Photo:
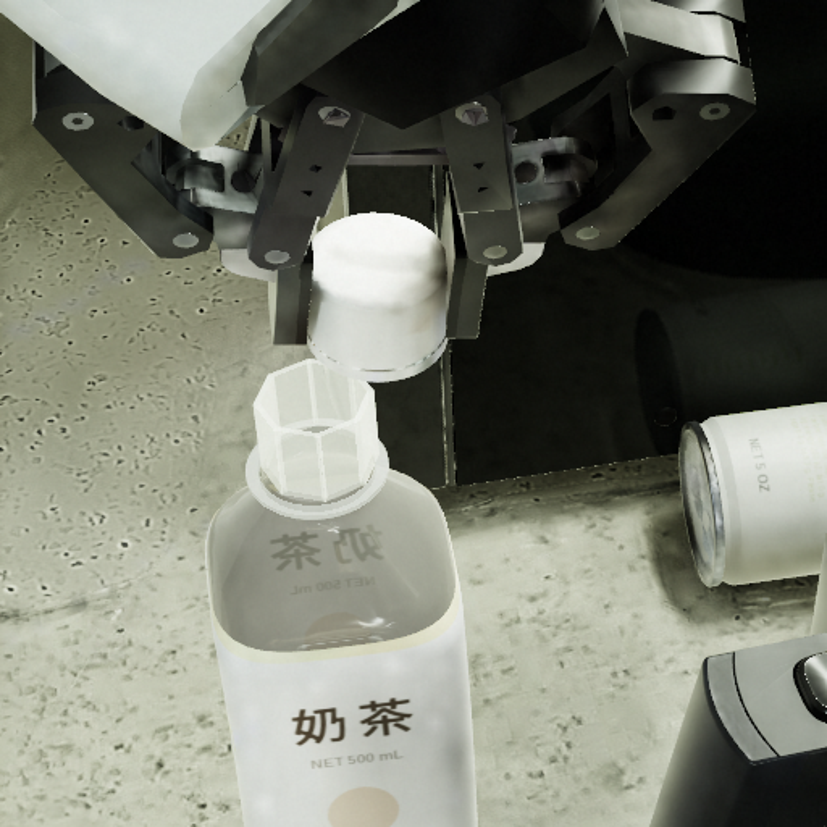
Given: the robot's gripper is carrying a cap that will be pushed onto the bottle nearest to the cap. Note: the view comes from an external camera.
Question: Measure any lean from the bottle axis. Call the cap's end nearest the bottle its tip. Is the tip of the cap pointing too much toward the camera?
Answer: No
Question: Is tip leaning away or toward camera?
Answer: away
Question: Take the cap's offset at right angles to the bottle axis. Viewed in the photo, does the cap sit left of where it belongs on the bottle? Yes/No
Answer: No
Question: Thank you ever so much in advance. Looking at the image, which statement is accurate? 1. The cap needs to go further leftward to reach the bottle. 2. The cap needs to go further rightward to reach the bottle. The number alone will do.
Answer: 1
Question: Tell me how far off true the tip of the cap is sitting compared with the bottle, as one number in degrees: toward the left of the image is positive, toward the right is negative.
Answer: 3°
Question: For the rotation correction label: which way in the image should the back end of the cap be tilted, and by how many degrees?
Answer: Left, 3°
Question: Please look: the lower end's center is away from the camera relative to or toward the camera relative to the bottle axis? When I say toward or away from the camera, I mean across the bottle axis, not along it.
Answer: away
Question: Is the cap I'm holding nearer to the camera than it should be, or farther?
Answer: It's farther than it should be.
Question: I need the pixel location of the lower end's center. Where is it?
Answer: (376, 333)
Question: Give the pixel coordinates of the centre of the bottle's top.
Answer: (314, 397)
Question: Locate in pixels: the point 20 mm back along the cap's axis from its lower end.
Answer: (376, 264)
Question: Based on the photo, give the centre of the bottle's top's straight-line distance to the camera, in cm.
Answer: 56.9 cm
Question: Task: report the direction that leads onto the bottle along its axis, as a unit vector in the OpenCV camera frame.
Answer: [0.05, 0.74, 0.67]
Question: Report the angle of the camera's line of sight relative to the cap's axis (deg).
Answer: 48 degrees
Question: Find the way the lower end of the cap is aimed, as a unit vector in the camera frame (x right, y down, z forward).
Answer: [-0.01, 0.72, 0.70]
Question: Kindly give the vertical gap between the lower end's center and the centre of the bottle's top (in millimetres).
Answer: 8.7 mm
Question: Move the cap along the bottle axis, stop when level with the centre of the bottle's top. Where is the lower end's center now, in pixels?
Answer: (378, 363)
